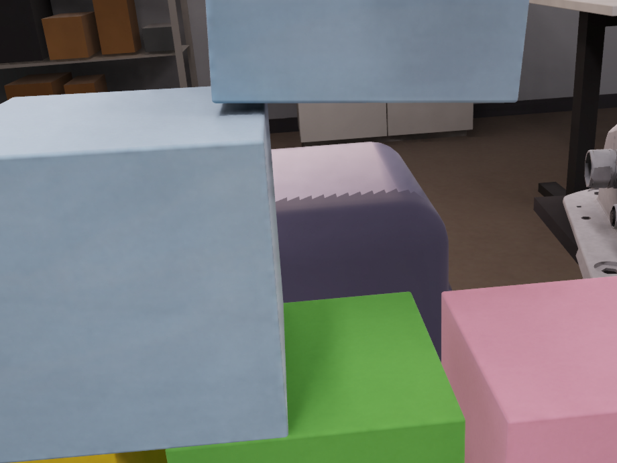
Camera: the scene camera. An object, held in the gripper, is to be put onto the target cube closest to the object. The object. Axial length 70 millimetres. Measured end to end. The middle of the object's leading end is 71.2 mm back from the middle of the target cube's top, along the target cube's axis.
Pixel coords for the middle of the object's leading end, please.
[354, 76]
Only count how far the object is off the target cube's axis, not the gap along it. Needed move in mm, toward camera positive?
24 mm
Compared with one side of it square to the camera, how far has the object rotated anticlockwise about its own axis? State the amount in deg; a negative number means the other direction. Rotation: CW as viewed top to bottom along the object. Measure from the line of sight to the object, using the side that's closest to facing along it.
+4.9
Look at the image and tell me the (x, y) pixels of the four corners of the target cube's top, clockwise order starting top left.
[284, 301], [412, 289], [468, 419], [290, 437]
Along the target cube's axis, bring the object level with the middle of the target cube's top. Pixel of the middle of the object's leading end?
[365, 310]
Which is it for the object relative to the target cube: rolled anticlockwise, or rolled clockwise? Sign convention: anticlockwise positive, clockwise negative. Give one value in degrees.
-1.7
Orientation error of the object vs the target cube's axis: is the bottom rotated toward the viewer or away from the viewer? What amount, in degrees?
away, 1.0°
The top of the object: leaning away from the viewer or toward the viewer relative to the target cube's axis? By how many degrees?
toward, 1.0°
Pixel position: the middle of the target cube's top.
[361, 350]
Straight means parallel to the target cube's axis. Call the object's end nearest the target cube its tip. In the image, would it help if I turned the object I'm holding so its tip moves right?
Yes
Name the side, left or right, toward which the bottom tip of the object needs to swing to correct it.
right
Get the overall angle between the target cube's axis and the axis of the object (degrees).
4.0°
